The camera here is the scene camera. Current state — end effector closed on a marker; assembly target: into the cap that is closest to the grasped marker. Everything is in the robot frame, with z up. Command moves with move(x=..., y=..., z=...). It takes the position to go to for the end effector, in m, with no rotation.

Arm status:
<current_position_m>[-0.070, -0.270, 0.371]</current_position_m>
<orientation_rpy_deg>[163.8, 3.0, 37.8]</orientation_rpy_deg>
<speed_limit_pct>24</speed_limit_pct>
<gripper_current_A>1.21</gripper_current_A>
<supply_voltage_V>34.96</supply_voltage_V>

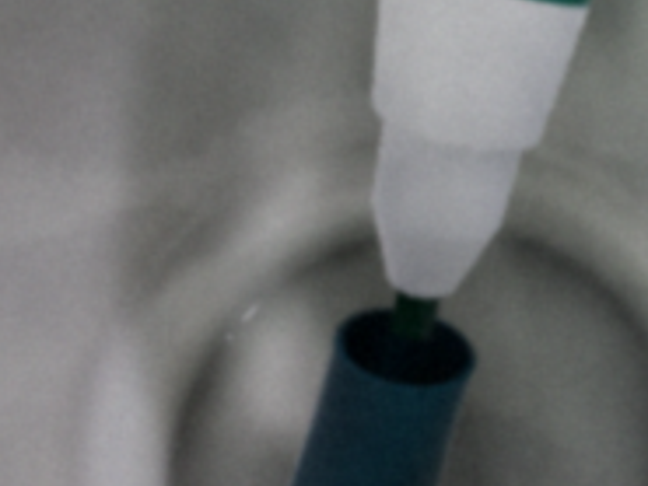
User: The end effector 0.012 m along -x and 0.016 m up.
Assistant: move(x=-0.082, y=-0.270, z=0.387)
